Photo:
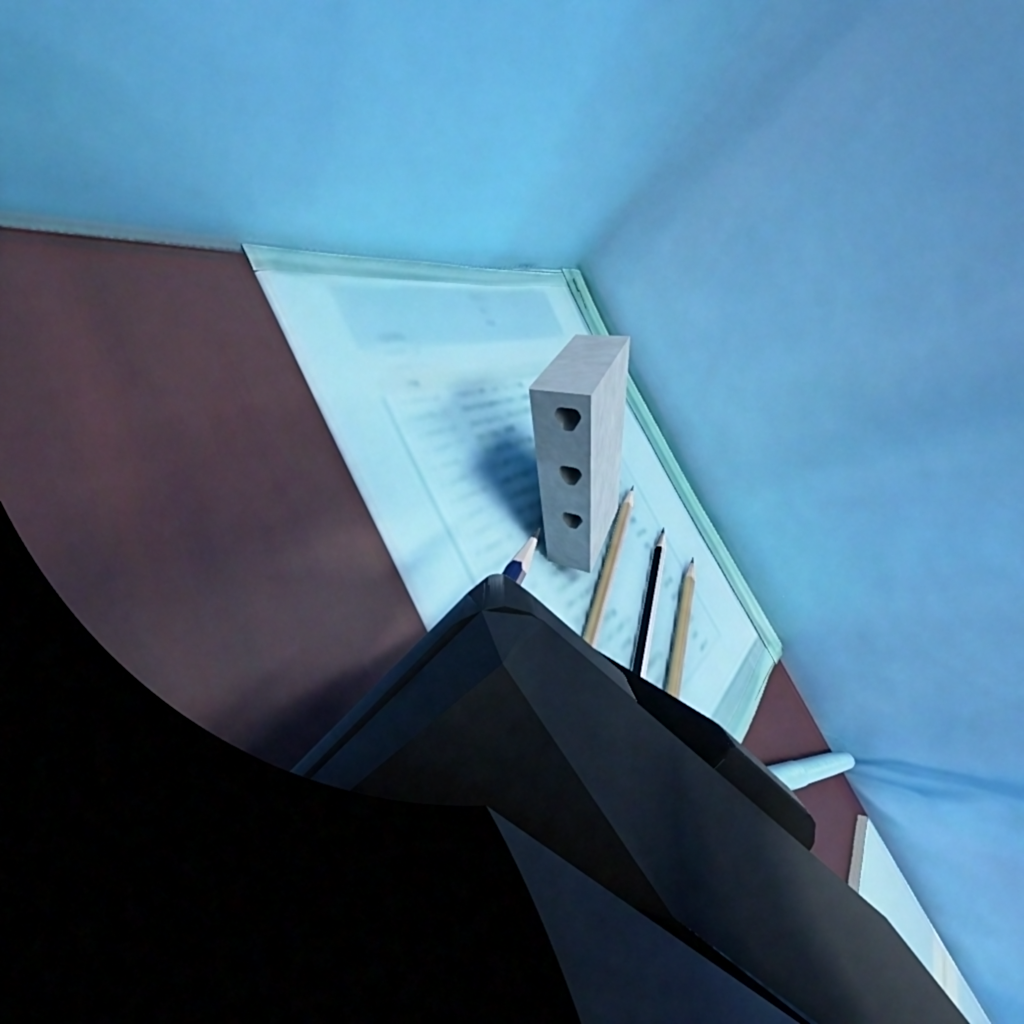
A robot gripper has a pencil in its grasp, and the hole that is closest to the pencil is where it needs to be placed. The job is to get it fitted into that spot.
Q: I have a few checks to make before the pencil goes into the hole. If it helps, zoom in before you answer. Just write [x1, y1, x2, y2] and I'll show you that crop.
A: [460, 430, 650, 620]
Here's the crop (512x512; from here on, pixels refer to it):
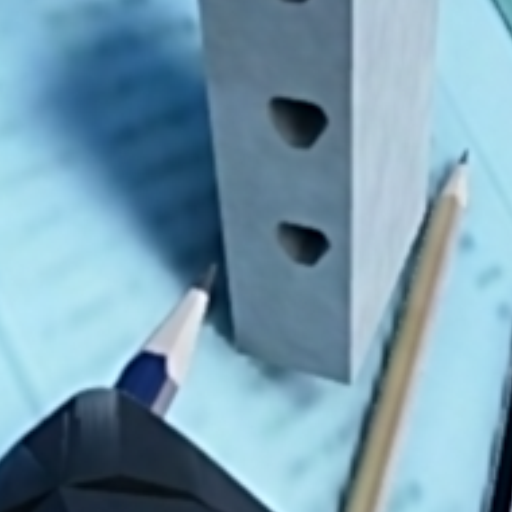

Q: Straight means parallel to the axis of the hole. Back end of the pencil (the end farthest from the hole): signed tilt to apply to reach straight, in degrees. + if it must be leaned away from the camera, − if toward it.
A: 4°

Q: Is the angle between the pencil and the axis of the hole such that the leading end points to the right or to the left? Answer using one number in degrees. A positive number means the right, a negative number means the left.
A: -1

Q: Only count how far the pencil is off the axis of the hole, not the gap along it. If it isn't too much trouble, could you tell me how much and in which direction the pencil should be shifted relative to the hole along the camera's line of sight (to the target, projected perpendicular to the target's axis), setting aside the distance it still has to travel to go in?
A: 1.6 mm toward the camera

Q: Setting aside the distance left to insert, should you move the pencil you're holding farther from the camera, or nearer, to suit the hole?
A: Nearer

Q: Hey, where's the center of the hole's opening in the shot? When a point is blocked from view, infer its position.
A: (296, 121)

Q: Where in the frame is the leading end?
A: (214, 264)

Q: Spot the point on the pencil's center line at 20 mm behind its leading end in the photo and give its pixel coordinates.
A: (153, 378)

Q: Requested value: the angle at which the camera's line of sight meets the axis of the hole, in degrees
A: 43°

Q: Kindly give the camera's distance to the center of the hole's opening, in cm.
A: 15.4 cm

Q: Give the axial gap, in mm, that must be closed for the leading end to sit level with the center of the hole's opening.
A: 28.7 mm

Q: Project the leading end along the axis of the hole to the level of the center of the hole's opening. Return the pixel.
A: (293, 128)

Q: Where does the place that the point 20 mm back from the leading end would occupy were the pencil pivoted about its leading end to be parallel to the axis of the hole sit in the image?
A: (147, 381)

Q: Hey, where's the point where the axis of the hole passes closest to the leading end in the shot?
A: (218, 257)

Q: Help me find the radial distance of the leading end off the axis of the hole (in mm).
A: 1.6 mm
